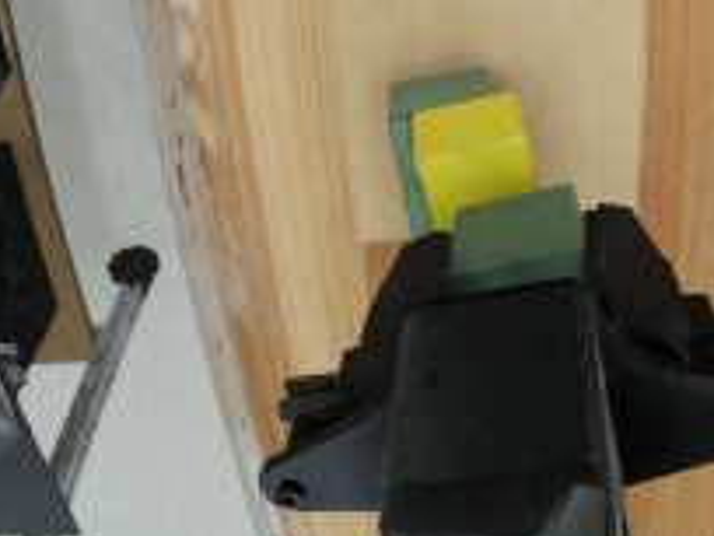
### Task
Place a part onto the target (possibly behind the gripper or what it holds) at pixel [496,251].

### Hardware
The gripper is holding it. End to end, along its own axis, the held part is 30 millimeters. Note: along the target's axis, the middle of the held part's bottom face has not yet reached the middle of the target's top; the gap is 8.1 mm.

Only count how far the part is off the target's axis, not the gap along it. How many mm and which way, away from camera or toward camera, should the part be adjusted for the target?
4.6 mm away from the camera.
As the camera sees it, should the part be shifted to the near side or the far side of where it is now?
the far side
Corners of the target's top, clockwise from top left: (412, 159), (528, 132), (569, 330), (468, 354)
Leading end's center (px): (528, 245)
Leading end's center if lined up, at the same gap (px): (499, 268)
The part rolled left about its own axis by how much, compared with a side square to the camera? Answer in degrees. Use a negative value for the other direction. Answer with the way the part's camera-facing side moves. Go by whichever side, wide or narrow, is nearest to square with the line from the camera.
13
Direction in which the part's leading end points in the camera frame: [-0.01, -0.47, 0.88]
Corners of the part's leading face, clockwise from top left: (452, 207), (573, 179), (599, 281), (486, 306)
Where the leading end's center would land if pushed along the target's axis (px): (523, 228)
